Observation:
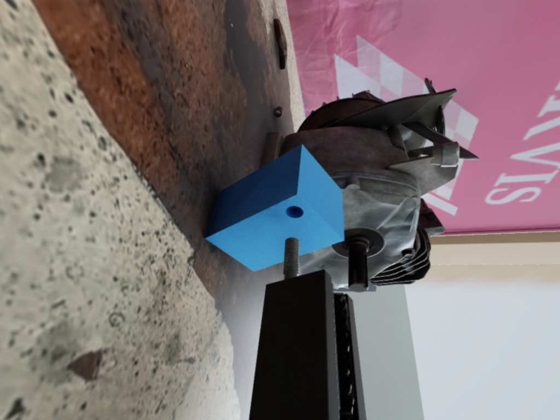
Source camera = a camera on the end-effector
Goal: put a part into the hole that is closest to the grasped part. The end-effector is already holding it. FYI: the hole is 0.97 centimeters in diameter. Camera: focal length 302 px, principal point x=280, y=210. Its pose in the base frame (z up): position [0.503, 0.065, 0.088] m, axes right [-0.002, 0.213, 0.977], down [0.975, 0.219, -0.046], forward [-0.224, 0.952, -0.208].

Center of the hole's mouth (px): x=294, y=212
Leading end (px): x=292, y=241
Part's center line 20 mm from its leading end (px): x=290, y=274
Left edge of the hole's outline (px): x=285, y=211
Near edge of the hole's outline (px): x=295, y=206
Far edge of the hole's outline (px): x=293, y=218
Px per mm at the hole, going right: 1.8
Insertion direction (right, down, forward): [0.11, -0.74, 0.66]
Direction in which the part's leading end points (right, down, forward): [0.06, -0.74, 0.67]
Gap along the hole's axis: 13.6 mm
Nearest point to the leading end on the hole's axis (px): x=292, y=231
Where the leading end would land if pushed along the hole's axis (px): x=294, y=222
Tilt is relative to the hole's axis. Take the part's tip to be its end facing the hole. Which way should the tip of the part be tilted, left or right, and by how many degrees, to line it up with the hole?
Right, 2 degrees
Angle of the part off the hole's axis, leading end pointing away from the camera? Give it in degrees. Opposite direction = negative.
1
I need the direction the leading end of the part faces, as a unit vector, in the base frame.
[-0.87, 0.50, -0.05]
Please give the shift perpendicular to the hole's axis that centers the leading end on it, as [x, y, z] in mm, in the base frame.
[-4.2, -7.4, 1.5]
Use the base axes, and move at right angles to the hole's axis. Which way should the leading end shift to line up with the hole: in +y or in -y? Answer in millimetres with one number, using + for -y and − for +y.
7.4
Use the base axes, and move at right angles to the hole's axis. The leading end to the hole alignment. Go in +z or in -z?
+z
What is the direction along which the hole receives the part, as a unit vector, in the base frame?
[-0.87, 0.49, 0.00]
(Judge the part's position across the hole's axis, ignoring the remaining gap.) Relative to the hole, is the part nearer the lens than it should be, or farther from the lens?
Farther
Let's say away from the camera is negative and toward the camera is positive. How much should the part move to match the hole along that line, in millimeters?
+8.6 mm
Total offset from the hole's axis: 8.7 mm
